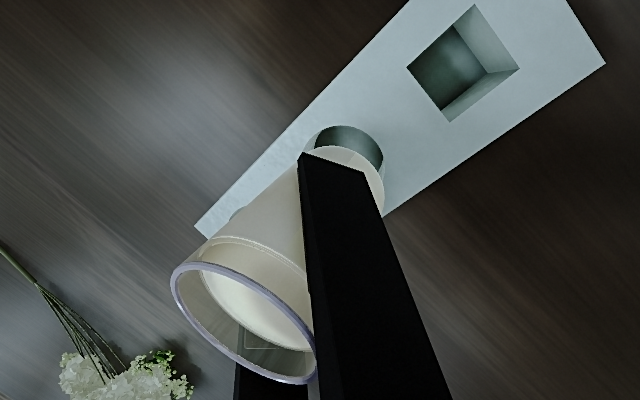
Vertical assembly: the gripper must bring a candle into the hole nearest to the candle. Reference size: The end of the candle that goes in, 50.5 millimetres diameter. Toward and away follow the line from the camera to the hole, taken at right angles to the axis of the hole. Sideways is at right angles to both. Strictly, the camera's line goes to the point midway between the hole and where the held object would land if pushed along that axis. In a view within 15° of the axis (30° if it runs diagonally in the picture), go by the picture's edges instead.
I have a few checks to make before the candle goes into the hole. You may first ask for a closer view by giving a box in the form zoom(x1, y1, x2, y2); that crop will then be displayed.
zoom(140, 20, 480, 360)
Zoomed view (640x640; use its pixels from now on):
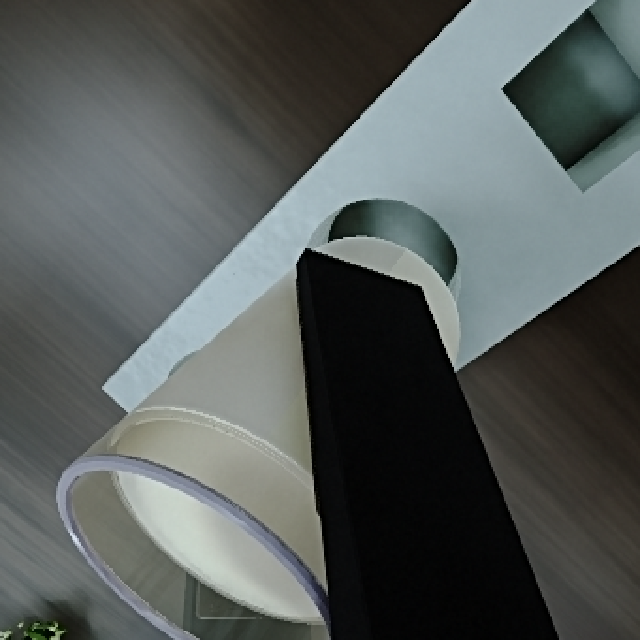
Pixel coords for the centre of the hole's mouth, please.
[378, 281]
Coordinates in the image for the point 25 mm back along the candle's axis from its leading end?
[338, 368]
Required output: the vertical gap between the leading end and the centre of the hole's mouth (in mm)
22.4
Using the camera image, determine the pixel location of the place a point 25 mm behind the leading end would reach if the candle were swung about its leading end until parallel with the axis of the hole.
[357, 355]
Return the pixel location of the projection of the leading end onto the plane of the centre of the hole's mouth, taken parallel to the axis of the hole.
[381, 294]
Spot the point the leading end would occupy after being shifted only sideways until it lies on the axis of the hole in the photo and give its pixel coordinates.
[368, 303]
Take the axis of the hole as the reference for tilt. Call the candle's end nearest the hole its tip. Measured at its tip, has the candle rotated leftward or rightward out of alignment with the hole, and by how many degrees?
Rightward, 7°
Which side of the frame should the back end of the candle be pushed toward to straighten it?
Right
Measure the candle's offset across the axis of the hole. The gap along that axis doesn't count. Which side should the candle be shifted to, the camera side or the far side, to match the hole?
The camera side, 3.7 mm.
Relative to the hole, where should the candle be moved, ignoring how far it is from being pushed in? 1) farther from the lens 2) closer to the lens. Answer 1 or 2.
2
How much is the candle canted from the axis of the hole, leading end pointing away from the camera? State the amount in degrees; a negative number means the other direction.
-14
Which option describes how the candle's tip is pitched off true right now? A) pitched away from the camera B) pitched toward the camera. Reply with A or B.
B
